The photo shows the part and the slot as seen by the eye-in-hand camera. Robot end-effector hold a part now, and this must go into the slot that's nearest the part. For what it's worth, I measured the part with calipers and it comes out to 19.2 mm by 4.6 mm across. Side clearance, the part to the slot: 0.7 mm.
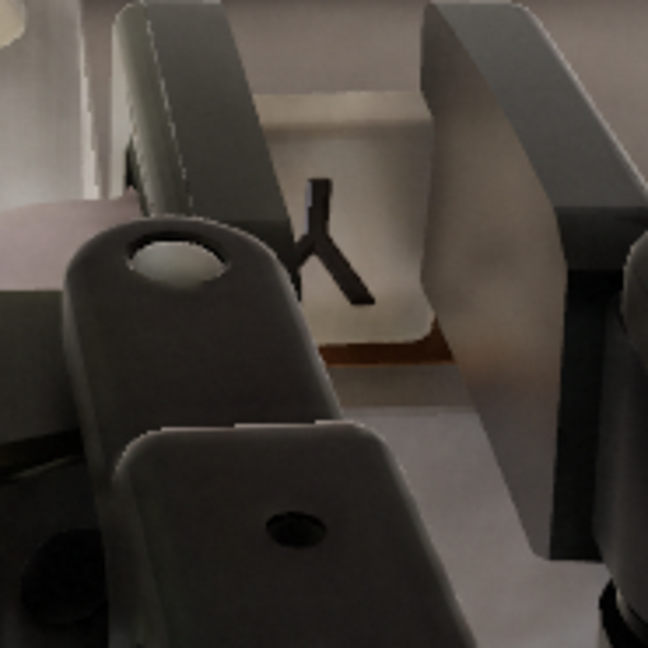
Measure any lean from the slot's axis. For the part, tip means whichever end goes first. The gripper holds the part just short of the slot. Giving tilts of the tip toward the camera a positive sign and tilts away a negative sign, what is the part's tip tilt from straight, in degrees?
-2°

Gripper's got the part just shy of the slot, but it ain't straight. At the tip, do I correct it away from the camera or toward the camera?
Toward

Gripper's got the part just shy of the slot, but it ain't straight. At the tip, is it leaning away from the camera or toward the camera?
Away

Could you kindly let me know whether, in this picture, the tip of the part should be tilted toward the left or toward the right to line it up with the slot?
The tip should be tilted toward the right.

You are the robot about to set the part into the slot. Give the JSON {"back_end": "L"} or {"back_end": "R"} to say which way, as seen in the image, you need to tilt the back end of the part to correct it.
{"back_end": "L"}

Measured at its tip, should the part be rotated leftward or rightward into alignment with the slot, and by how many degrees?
Rightward, 3°

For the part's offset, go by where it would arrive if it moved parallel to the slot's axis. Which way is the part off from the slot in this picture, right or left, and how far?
Left, 4.0 mm

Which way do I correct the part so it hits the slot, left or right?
right

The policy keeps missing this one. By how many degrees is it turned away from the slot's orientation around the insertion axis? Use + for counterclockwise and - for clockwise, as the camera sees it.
5°

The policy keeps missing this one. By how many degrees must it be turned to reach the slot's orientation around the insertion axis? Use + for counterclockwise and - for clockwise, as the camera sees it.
-5°

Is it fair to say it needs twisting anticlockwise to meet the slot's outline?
No

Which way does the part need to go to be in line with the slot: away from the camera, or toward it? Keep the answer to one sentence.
It needs to go away from the camera.
